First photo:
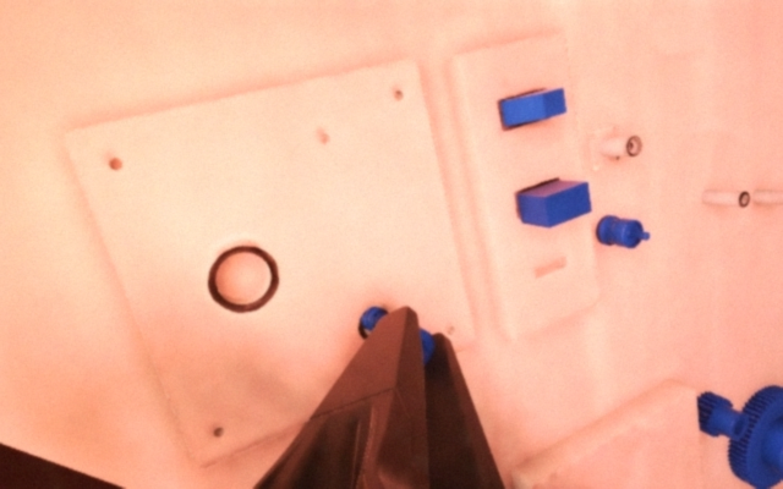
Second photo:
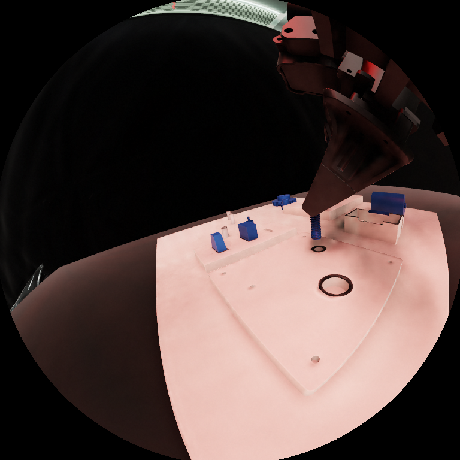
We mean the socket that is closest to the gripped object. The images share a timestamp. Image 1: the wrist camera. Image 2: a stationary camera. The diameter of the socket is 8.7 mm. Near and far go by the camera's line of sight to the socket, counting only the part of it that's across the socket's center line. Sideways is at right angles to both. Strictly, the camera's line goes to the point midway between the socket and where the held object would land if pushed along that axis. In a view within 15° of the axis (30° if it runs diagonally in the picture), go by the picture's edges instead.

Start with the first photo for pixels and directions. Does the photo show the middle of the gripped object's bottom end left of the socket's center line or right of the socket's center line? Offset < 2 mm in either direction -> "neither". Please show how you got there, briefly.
Leading end at (372, 317), socket at (375, 325)
Gap along the axis ≈ 14.0 mm
Pushed straight in, it lands at (358, 306)
Its miss has a component of 16.9 px left
Scale that way ≈ 2.65 px/mm
Offset = 16.9 / 2.65 = 6.4 mm
So: Left

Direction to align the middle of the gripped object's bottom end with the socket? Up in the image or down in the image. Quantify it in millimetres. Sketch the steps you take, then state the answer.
Leading end at (372, 317), socket at (375, 325)
Gap along the axis ≈ 14.0 mm
Pushed straight in, it lands at (358, 306)
Its miss has a component of 20.9 px up in the image
Scale that way ≈ 2.69 px/mm
Offset = 20.9 / 2.69 = 7.8 mm
So: Down, 7.8 mm

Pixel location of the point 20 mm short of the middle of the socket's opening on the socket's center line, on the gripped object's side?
(397, 343)

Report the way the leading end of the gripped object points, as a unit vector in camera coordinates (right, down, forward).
[-0.47, -0.21, 0.86]

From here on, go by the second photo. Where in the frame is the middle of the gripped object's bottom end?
(316, 238)

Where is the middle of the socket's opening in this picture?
(318, 248)

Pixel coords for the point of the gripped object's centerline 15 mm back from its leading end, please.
(315, 218)

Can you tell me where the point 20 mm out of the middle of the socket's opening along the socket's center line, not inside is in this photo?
(318, 226)

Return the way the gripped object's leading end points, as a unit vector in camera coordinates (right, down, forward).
[0.16, 0.97, 0.19]

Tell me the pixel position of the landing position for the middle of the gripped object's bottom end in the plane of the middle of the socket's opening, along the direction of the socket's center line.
(316, 254)
